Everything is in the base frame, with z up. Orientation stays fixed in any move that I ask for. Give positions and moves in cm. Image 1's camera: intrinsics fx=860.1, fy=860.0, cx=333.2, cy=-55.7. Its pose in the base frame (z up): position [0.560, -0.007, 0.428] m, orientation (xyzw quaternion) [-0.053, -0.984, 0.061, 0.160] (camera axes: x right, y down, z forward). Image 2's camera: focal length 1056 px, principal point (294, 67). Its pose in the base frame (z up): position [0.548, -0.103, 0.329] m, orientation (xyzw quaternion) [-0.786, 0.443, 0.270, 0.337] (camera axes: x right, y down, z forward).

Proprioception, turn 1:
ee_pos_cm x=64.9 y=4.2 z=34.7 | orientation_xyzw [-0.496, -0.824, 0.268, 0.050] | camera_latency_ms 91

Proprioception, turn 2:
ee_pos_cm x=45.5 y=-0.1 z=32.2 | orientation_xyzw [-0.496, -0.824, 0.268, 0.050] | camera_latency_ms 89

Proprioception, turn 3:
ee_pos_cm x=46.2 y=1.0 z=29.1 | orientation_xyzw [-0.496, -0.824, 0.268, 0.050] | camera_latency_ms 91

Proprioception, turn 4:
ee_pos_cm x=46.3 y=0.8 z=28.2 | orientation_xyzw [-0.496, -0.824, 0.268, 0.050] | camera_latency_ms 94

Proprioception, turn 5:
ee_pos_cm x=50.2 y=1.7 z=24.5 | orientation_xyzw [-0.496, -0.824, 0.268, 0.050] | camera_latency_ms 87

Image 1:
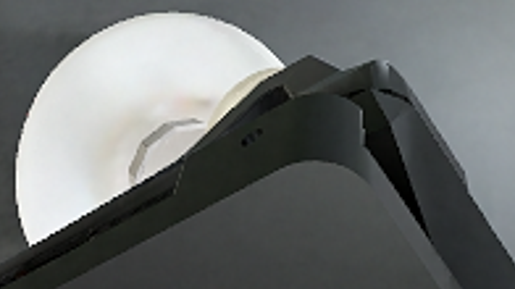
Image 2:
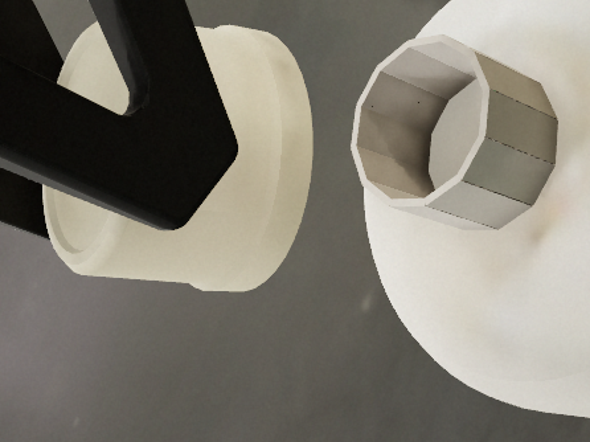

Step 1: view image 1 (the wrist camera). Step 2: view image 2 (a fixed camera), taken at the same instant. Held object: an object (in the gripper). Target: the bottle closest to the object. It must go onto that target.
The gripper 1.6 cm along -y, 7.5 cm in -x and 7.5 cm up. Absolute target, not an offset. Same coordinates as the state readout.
x=42.7 y=0.1 z=32.0

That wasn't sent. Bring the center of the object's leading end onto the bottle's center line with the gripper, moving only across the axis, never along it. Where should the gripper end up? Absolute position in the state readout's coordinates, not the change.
x=51.6 y=2.6 z=24.5
